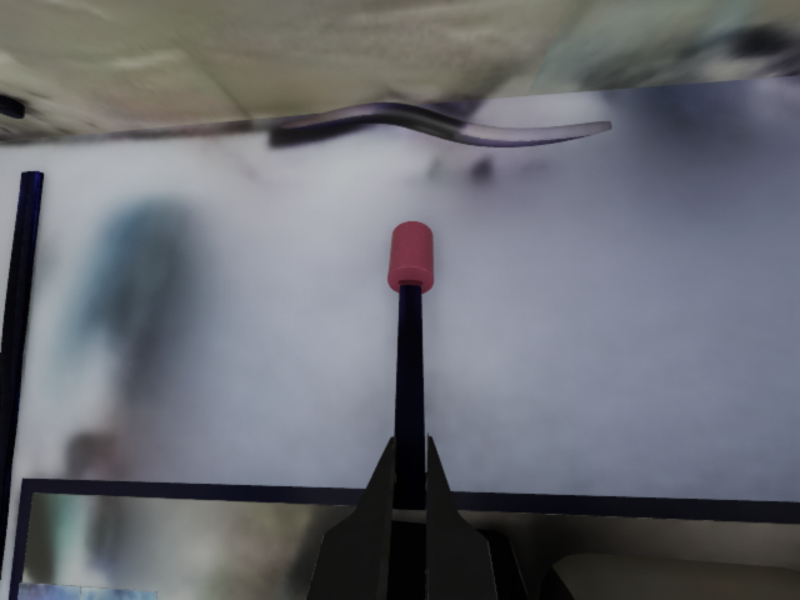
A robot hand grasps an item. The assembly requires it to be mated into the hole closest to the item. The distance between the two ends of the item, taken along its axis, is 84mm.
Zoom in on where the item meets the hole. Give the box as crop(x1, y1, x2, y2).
crop(350, 250, 480, 380)
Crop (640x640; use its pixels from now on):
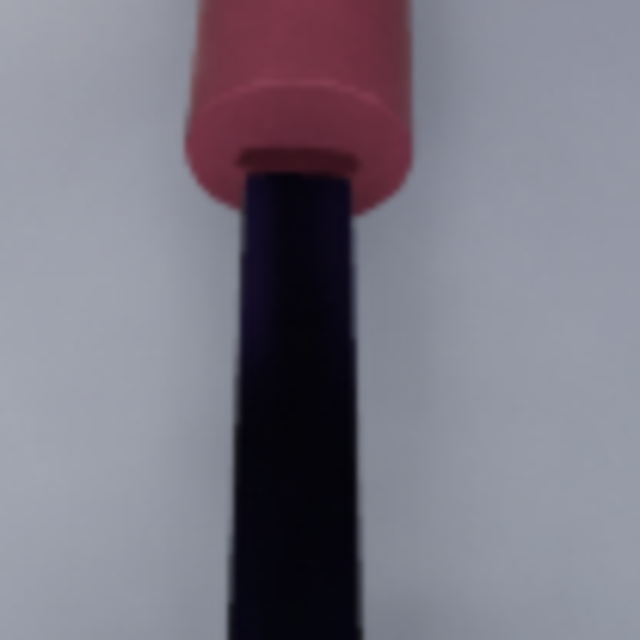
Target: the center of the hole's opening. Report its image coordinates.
[298, 158]
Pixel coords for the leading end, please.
[298, 178]
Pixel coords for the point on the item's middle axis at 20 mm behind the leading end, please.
[298, 359]
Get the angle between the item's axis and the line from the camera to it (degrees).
51.7
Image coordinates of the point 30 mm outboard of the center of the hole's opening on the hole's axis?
[287, 430]
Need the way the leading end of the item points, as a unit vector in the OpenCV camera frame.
[0.02, -0.81, 0.58]
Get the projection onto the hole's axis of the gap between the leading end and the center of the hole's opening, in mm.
4.6
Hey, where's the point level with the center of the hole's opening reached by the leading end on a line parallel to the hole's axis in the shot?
[299, 140]
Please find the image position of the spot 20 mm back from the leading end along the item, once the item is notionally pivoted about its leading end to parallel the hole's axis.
[290, 360]
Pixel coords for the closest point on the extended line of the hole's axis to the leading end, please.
[296, 196]
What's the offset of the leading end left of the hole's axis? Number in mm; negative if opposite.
-0.1
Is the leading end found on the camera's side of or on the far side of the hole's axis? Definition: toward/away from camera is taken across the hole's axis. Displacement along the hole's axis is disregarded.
camera's side
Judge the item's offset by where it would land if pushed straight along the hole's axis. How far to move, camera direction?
2.8 mm away from the camera.
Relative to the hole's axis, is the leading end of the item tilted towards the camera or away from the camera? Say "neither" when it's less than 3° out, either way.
neither
